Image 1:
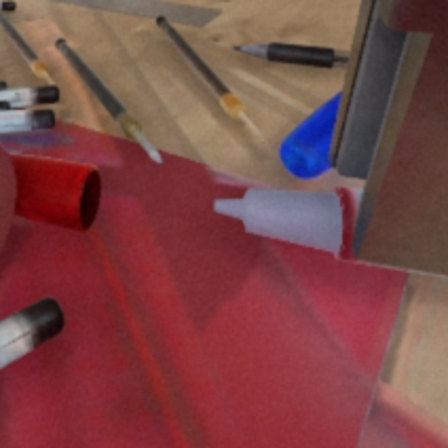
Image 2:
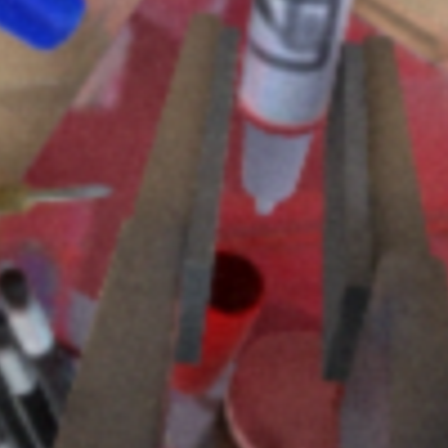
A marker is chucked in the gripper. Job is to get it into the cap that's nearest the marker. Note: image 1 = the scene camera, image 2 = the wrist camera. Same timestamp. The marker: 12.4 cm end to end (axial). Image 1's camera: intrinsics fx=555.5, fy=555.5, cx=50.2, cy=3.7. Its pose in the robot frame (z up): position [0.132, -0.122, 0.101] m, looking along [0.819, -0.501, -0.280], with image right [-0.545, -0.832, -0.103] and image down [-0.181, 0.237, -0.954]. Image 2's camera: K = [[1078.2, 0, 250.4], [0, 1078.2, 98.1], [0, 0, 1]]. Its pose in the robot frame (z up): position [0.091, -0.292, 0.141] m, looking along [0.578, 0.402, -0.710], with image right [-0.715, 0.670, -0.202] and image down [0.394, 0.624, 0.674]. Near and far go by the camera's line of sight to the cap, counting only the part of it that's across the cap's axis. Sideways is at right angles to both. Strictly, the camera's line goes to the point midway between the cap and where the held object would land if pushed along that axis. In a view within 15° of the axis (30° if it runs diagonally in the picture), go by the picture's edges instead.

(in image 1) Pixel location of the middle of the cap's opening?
(90, 198)
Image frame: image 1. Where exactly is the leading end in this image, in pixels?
(214, 205)
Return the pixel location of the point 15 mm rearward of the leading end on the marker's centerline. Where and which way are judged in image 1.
(287, 216)
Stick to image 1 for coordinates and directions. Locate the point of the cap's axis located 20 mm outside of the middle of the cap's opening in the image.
(171, 215)
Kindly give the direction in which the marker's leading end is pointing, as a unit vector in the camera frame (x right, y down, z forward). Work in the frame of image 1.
[-0.96, -0.05, 0.28]
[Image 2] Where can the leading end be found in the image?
(263, 210)
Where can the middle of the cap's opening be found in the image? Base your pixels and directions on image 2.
(227, 282)
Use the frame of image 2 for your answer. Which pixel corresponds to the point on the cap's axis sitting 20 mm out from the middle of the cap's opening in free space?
(254, 221)
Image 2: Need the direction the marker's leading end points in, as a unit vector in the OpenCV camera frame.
[-0.13, 0.75, 0.65]
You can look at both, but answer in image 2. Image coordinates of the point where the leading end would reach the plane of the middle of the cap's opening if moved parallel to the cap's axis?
(222, 303)
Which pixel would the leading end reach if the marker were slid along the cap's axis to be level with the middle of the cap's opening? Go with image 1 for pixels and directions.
(89, 180)
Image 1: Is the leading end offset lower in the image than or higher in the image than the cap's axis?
higher
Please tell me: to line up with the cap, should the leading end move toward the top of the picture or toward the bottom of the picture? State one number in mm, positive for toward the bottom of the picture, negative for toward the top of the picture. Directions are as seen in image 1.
+4.1
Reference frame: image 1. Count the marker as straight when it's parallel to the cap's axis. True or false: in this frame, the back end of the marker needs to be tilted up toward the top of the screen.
False
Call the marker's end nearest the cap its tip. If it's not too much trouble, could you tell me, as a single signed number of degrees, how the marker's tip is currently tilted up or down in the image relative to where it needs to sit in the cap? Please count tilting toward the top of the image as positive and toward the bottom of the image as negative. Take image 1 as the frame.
-3°
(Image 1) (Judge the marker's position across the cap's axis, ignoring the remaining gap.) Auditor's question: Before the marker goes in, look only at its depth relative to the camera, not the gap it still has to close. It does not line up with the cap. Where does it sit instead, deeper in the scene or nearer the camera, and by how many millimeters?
Nearer the camera, 3.3 mm
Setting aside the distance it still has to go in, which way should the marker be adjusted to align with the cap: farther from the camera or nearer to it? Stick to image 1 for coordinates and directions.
Farther
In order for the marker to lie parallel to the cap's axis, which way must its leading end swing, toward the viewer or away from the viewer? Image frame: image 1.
away
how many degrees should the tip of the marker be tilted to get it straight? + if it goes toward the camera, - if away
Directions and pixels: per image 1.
-9°
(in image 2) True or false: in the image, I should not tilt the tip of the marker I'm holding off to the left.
False
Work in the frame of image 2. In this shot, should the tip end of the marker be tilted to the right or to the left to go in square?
It should be tilted to the left.
